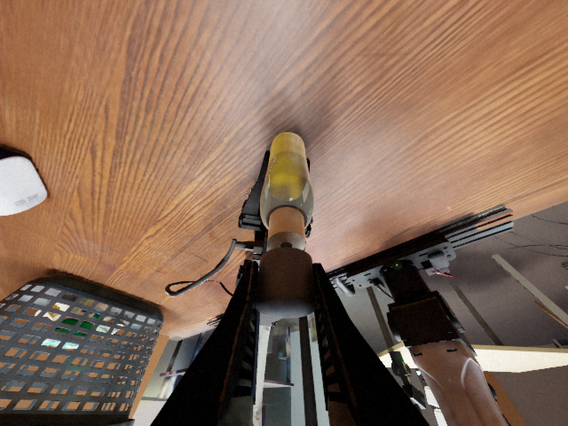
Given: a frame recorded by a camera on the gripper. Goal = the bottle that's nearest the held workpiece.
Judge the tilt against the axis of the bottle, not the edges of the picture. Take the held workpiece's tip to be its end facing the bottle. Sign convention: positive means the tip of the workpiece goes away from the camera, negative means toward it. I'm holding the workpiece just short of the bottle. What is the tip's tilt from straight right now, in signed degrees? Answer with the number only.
-3

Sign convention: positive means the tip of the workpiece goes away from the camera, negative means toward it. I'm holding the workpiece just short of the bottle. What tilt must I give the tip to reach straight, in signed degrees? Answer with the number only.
3

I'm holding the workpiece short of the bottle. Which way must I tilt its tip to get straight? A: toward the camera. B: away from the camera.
B
